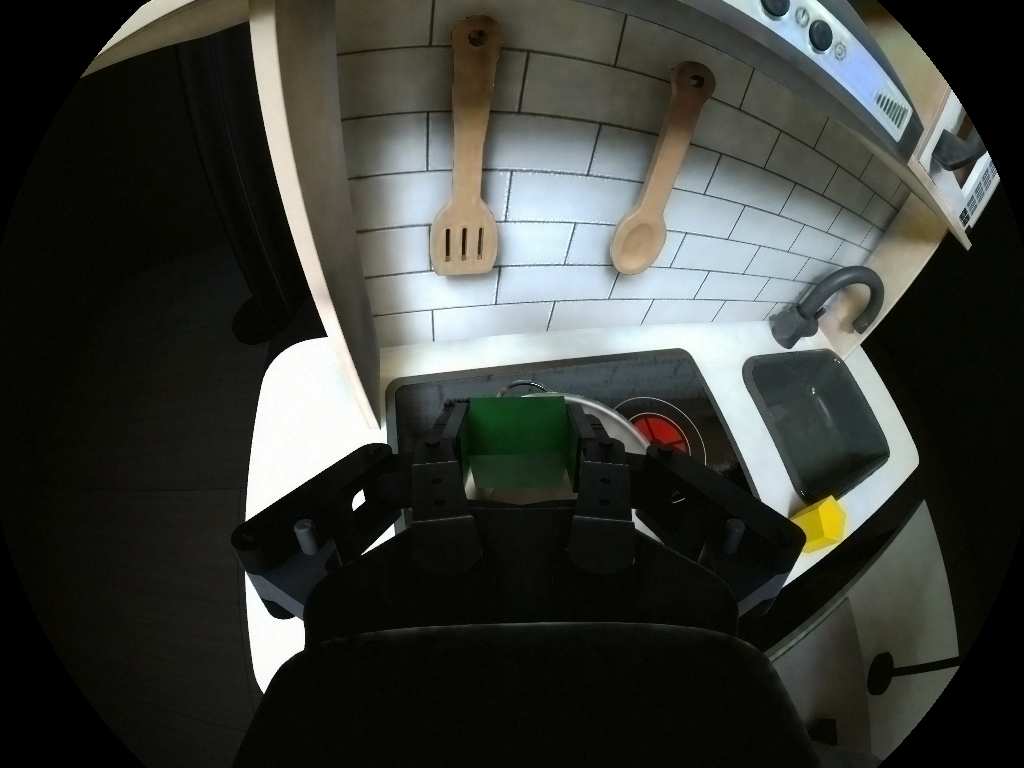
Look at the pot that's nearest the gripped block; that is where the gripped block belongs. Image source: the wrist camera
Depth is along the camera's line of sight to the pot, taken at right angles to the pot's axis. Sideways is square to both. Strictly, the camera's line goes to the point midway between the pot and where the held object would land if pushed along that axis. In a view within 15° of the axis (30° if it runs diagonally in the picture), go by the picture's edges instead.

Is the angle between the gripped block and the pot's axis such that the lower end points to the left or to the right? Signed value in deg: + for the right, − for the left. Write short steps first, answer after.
Lower end at (517, 462)
30 mm back along its center line: (518, 431)
If it were straight, that would be at (526, 433)
The difference has a component of 8.1 px to the left
At about 2.46 px/mm, that's 8.1 / 2.46 = 3.3 mm
Its tail end leans asin(3.3 / 30) = 6° that way, so its lower end points to the right
Answer: 6

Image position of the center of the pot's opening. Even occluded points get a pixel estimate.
(566, 490)

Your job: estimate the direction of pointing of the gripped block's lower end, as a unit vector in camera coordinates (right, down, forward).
[0.00, 0.60, 0.80]

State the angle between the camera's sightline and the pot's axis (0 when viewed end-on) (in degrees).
23

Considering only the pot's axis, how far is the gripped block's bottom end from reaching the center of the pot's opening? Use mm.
16.4 mm

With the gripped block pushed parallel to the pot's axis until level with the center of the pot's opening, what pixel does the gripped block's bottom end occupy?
(513, 474)
